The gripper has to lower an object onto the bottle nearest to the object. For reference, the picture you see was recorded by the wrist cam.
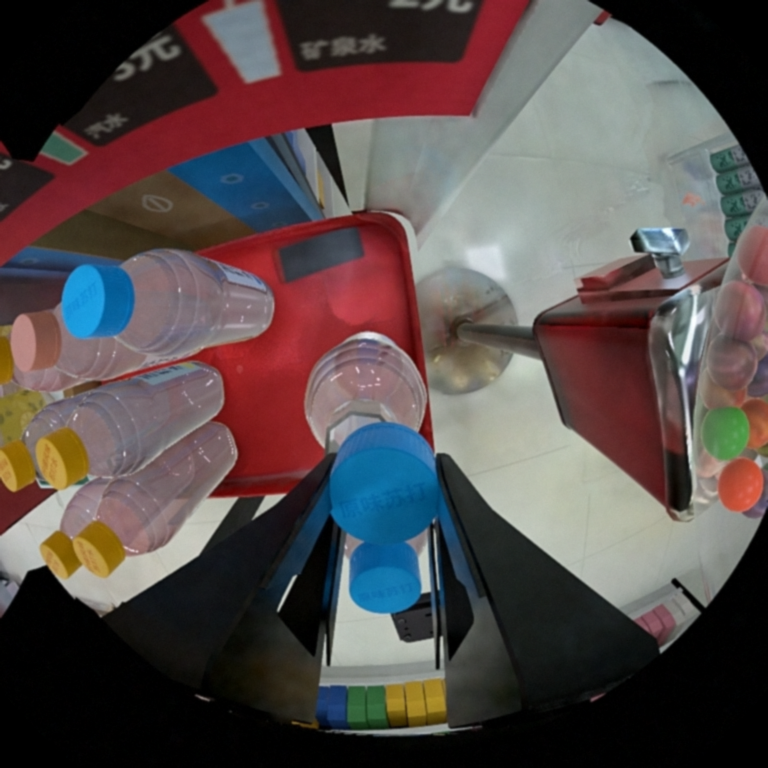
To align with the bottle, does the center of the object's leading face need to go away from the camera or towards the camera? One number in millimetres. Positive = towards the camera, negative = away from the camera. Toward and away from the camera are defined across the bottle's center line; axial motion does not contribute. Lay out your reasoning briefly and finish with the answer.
Leading end at [385, 469], bottle at [361, 447]
Gap along the axis ≈ 8.3 mm
Pushed straight on, it lands at [384, 459]
Its miss has a component of 11.8 px away from the camera
Scale that way ≈ 2.78 px/mm
Offset = 11.8 / 2.78 = 4.2 mm
Final answer: 4.2
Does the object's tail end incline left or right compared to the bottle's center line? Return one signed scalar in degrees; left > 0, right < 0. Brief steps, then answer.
Leading end at [385, 469]
10 mm back along its center line: [384, 484]
If it were straight, that would be at [386, 485]
The difference has a component of 2.3 px left
At about 3.55 px/mm, that's 2.3 / 3.55 = 0.6 mm
Its tail end leans asin(0.6 / 10) = 3° that way, so its leading end points right
Final answer: 3
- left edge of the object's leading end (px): [334, 468]
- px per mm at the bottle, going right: 3.1
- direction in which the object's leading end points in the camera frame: [0.03, -0.18, 0.98]
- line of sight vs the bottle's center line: 22°
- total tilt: 4°
